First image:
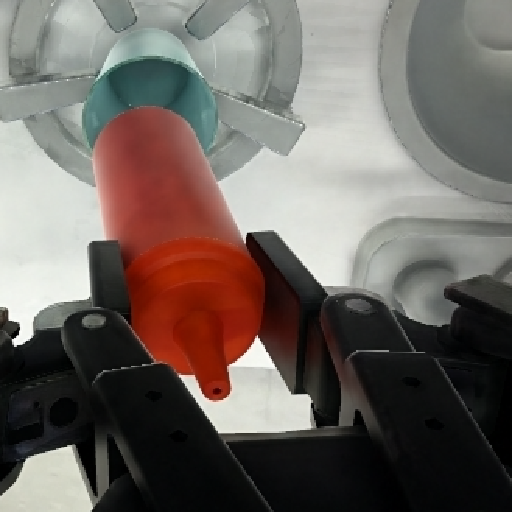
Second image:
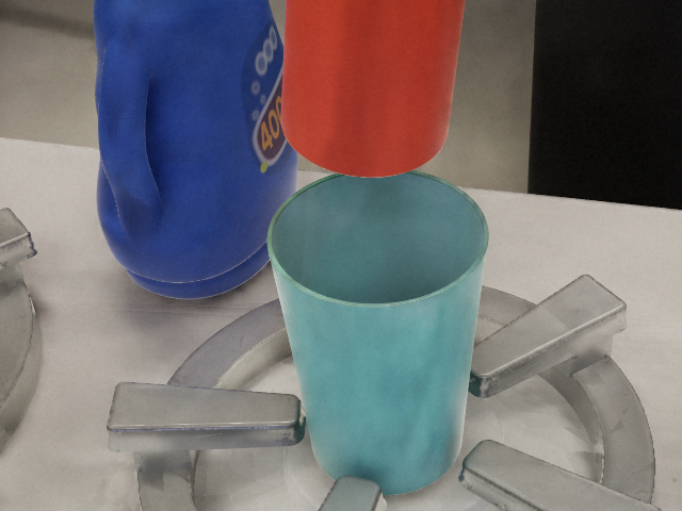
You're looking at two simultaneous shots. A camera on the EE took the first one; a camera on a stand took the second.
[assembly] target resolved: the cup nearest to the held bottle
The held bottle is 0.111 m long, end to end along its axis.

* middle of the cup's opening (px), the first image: (149, 122)
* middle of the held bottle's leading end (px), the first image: (145, 155)
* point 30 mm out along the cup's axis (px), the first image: (150, 154)
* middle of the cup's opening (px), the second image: (377, 232)
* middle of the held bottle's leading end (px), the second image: (364, 126)
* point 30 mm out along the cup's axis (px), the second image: (373, 121)
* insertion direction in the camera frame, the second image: [0.05, 0.77, 0.64]
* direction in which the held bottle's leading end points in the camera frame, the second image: [-0.06, 0.73, 0.68]
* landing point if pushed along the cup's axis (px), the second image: (368, 234)
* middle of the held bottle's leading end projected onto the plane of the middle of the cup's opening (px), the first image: (144, 124)
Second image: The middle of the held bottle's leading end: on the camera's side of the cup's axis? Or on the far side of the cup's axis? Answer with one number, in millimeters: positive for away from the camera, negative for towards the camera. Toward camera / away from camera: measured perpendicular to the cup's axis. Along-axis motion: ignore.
0
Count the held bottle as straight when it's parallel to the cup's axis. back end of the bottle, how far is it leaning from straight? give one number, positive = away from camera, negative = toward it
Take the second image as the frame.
-3°
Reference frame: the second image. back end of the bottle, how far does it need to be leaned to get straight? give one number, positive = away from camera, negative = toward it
+3°
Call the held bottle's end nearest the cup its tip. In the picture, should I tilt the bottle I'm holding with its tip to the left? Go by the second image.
No
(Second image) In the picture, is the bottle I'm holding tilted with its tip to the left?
Yes
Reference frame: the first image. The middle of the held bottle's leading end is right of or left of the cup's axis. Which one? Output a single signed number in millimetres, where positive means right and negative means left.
-2
